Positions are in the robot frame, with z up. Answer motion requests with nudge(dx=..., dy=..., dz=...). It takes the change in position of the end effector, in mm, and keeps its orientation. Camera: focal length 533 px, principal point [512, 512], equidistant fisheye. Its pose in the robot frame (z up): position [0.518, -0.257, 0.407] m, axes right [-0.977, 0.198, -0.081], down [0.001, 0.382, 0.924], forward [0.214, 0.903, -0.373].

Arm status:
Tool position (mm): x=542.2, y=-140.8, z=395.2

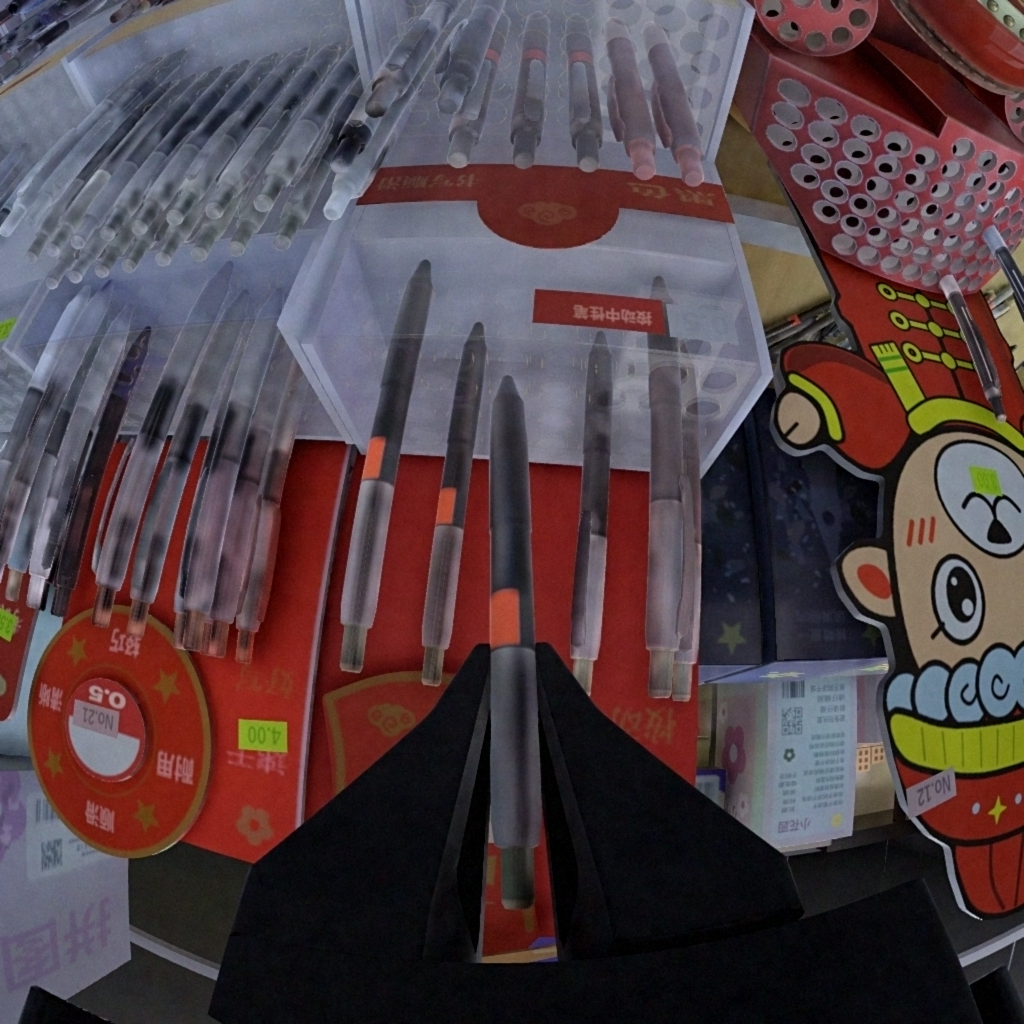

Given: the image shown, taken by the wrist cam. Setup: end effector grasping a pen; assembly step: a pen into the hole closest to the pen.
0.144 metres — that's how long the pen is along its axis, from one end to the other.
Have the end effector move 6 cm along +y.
nudge(dx=0.0, dy=60.0, dz=0.0)
